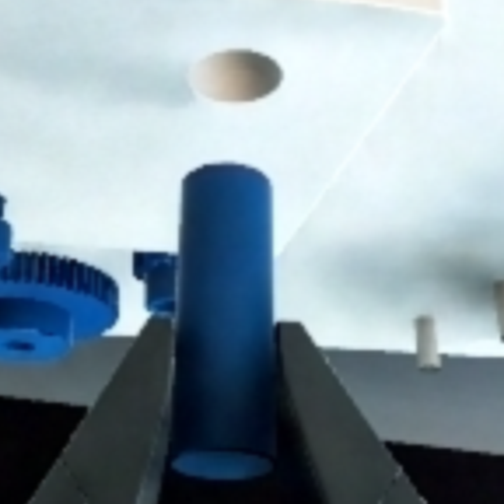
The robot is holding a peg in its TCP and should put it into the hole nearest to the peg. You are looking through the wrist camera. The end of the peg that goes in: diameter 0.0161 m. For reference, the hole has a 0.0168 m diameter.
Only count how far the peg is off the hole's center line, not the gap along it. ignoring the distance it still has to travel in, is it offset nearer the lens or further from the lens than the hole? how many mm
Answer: further from the lens, 4.2 mm
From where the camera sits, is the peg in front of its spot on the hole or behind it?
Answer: behind
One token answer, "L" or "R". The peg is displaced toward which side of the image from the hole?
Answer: L
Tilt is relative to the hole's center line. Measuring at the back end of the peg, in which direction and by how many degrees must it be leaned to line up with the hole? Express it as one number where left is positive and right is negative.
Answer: -1.8°
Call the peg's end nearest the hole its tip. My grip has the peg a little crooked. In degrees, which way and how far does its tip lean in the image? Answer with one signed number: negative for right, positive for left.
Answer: -1.8°
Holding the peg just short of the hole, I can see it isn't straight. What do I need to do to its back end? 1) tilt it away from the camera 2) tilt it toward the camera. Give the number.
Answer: 1
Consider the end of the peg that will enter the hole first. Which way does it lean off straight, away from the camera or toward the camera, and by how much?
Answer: Away from the camera, 5.1°
